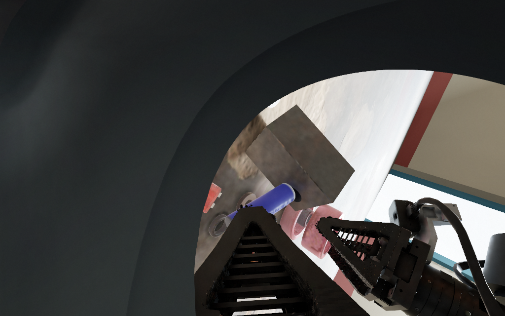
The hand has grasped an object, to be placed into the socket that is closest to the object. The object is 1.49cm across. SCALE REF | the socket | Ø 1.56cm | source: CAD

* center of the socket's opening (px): (292, 194)
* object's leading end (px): (289, 191)
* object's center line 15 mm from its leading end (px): (275, 199)
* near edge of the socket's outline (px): (296, 190)
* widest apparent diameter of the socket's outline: 21 px
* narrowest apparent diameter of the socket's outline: 11 px
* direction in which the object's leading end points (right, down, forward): [0.77, -0.33, 0.55]
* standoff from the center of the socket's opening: 2.4 mm
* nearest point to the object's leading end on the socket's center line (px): (290, 196)
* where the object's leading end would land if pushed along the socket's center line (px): (291, 189)

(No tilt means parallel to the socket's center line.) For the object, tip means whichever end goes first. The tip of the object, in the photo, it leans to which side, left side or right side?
right

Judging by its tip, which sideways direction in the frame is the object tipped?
Right

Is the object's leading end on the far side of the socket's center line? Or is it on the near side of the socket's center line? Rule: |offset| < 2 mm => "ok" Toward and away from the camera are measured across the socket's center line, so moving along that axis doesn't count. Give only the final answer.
near side

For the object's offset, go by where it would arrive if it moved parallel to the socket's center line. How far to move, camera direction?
3.9 mm away from the camera.

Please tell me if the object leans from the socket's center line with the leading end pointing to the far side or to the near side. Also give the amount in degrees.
7° to the far side
